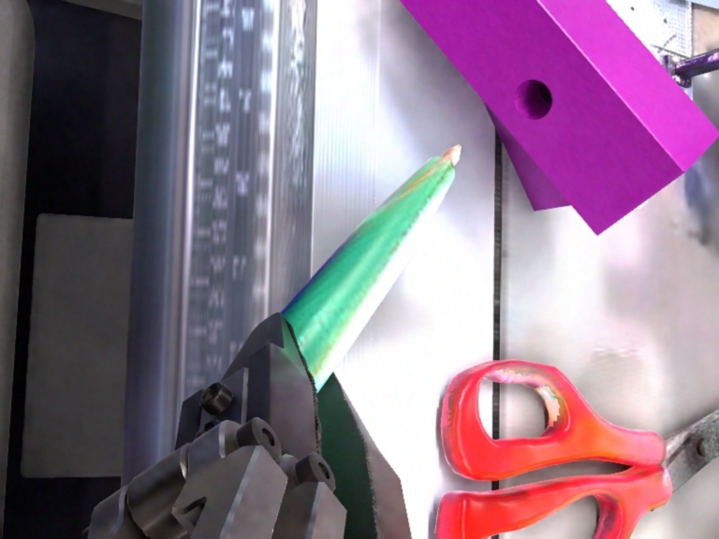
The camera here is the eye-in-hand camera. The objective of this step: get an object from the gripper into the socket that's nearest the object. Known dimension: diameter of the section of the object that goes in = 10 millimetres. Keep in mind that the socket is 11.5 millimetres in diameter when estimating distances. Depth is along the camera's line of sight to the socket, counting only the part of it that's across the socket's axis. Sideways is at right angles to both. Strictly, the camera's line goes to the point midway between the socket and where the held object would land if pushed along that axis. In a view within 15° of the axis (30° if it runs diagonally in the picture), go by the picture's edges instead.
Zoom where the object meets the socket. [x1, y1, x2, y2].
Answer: [340, 0, 600, 260]
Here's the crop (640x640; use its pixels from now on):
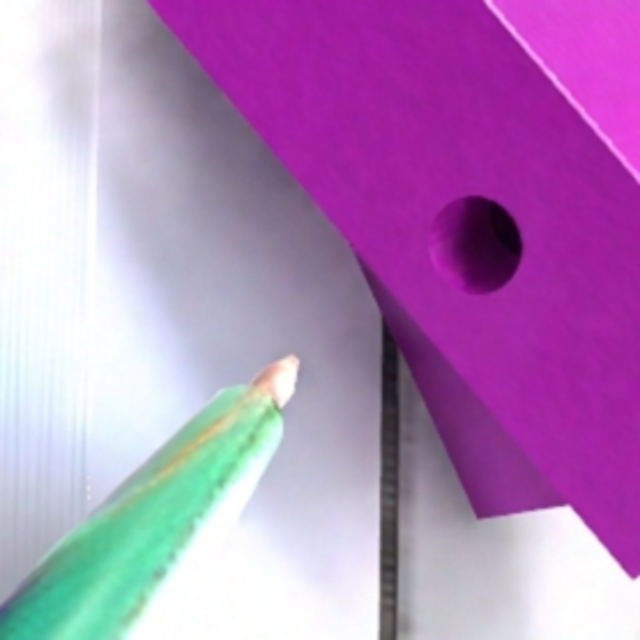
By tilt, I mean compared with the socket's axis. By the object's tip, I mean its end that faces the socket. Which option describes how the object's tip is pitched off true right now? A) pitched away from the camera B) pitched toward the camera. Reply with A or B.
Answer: B
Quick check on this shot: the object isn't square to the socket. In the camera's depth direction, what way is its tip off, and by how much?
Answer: Toward the camera, 17°
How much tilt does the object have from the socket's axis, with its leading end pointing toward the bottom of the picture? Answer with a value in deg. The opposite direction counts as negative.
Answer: -18
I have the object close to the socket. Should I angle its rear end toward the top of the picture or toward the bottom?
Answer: Top
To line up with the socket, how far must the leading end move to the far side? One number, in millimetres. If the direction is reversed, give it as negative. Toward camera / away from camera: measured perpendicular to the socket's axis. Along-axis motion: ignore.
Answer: -4.4
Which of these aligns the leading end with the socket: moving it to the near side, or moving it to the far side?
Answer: near side
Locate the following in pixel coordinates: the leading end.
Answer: (293, 359)
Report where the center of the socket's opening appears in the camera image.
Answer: (474, 245)
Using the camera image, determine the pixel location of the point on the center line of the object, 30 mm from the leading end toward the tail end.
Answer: (142, 554)
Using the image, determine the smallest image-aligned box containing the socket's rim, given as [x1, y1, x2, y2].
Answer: [428, 195, 521, 294]
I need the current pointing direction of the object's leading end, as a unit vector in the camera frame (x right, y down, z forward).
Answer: [0.55, -0.70, 0.46]
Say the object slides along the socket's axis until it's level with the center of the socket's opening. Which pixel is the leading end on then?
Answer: (449, 271)
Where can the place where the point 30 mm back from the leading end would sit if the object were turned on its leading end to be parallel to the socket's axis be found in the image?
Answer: (142, 445)
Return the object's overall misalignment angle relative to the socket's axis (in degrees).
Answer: 25°
